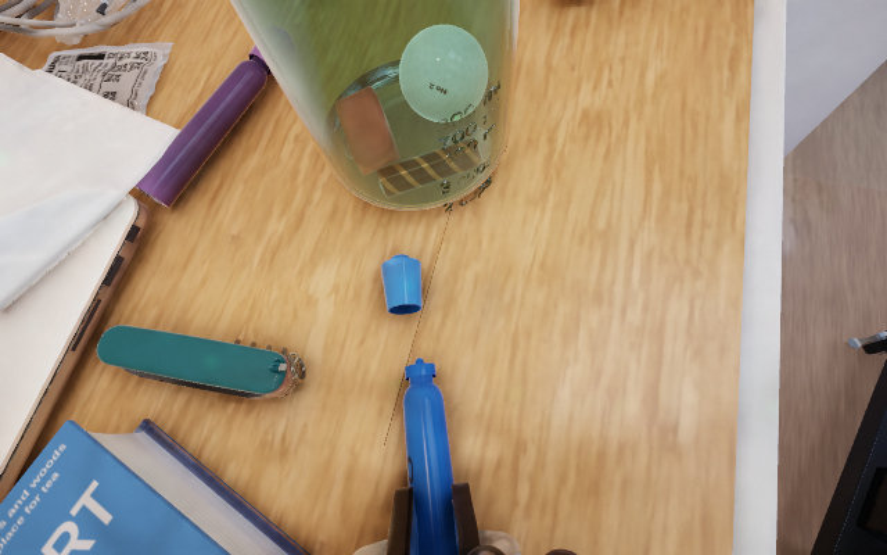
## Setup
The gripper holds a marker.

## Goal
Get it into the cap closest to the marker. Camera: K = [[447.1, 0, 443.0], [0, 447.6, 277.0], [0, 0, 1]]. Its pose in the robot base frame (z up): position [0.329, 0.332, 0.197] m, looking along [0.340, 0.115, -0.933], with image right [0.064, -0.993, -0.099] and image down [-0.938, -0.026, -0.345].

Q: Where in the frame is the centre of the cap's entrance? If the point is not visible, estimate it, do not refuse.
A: (404, 309)
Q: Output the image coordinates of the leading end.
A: (419, 357)
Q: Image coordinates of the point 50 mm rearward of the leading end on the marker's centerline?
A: (431, 487)
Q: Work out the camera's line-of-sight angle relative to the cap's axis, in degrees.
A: 73 deg
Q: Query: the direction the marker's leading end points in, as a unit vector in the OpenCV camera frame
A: [-0.12, -0.93, 0.36]
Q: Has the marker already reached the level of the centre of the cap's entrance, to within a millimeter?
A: no
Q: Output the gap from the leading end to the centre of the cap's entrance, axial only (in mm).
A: 21.9 mm
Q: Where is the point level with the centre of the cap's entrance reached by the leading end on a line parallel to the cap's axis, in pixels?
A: (414, 308)
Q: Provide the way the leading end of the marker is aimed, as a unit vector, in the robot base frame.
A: [0.98, 0.18, -0.01]
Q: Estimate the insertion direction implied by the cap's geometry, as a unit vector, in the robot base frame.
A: [0.98, 0.18, 0.00]
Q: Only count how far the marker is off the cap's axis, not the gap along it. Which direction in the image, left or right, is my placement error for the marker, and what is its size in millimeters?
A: Right, 4.3 mm
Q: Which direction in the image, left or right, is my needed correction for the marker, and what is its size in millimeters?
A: Left, 4.3 mm
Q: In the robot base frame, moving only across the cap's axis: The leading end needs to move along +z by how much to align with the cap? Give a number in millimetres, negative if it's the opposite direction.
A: 0.5
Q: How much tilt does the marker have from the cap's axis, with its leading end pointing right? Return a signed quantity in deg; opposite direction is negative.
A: 0
